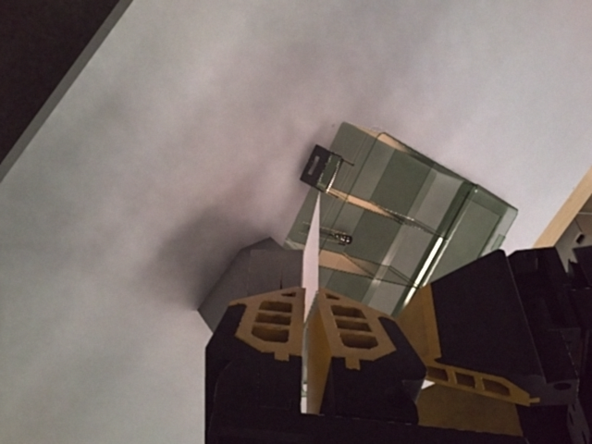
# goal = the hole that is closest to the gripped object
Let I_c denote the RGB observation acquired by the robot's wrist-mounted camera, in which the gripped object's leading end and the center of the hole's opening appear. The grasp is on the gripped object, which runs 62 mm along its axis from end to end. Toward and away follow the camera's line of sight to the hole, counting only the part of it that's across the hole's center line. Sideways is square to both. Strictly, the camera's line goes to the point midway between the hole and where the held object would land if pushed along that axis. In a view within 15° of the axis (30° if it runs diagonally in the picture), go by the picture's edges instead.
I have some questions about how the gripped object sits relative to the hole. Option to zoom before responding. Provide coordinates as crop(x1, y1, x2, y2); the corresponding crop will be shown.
crop(210, 210, 440, 440)
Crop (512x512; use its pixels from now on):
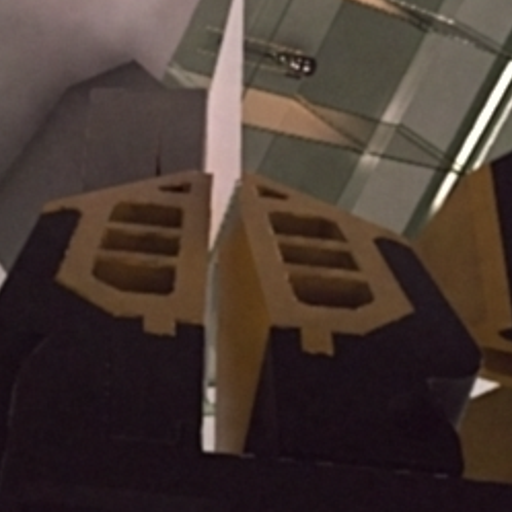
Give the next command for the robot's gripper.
Tilt the gripped object's rear end 10 degrees left and 7 degrees away from the camera, pivoting on its leading end. Shift the gripped object 0.012 m left and 0.012 m away from the camera. Then guide it straight in.
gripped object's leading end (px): (207, 185)
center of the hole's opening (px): (159, 204)
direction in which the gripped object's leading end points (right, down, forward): [-0.08, 0.45, 0.89]
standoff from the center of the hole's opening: 0.030 m
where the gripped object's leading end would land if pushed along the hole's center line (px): (222, 231)
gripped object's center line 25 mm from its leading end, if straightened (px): (191, 137)
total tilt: 12 degrees
